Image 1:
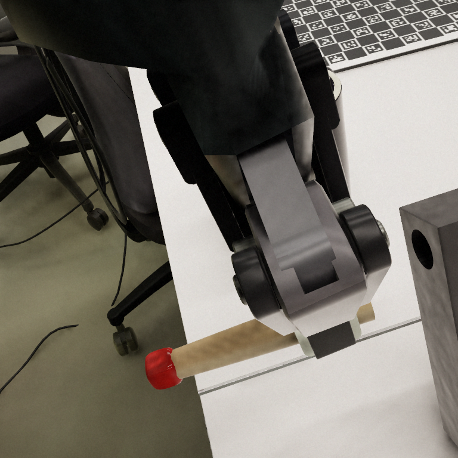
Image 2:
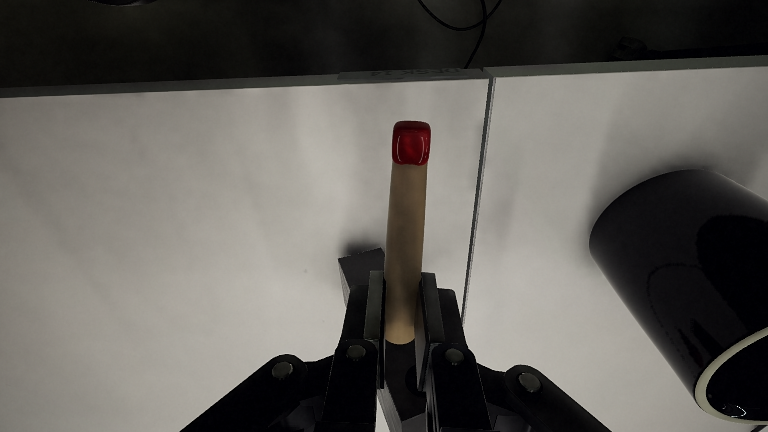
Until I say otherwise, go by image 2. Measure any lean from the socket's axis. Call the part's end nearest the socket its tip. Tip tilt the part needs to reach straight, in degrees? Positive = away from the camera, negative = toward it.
+5°

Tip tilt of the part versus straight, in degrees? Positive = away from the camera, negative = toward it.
-5°

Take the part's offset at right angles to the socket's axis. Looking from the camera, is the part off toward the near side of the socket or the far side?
Far side

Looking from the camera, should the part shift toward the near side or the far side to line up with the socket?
Near side

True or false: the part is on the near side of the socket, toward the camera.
False

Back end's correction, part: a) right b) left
b

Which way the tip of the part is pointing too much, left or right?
It points too much to the left.

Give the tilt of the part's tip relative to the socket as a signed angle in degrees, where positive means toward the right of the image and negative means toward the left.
-4°

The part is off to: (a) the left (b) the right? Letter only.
a
